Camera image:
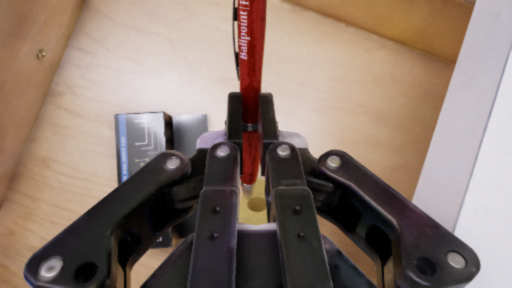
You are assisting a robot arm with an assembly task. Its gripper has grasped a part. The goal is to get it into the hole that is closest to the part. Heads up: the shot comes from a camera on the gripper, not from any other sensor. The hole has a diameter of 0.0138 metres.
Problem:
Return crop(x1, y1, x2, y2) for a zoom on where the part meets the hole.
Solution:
crop(190, 130, 290, 230)
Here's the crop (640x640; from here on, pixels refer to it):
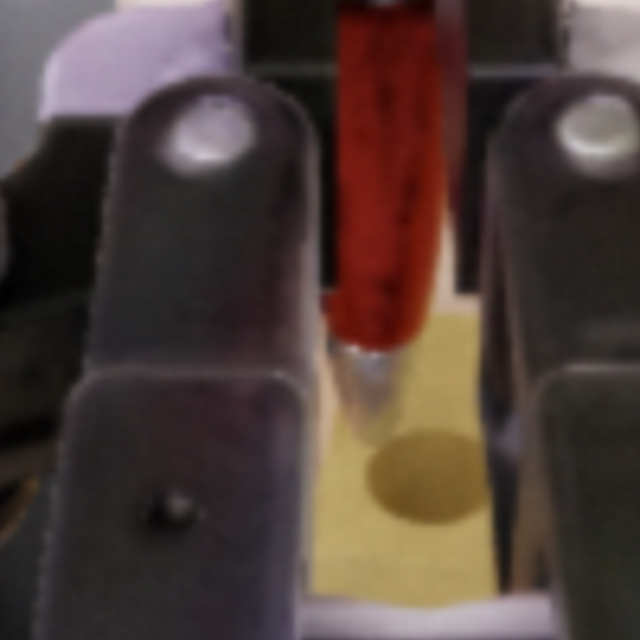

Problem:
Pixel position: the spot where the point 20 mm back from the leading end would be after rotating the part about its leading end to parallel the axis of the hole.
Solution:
[373, 271]

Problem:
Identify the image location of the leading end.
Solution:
[373, 436]

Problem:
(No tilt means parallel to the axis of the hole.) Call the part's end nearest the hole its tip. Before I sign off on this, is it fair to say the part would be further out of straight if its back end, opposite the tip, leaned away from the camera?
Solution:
No

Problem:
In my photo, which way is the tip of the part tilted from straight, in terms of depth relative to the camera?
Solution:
Away from the camera

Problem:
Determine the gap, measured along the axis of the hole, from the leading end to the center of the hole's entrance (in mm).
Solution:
7.6

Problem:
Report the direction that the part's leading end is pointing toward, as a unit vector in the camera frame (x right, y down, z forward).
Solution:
[-0.03, 0.83, 0.56]

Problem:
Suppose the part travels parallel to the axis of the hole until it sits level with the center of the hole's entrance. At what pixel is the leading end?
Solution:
[373, 494]

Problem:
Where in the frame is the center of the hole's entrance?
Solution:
[432, 475]

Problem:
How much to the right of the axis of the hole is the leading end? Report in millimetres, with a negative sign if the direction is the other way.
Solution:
-5.9

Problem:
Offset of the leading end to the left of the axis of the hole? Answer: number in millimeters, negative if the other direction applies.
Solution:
+5.9

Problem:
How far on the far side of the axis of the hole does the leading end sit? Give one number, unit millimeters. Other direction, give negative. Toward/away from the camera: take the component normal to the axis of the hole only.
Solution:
-2.8
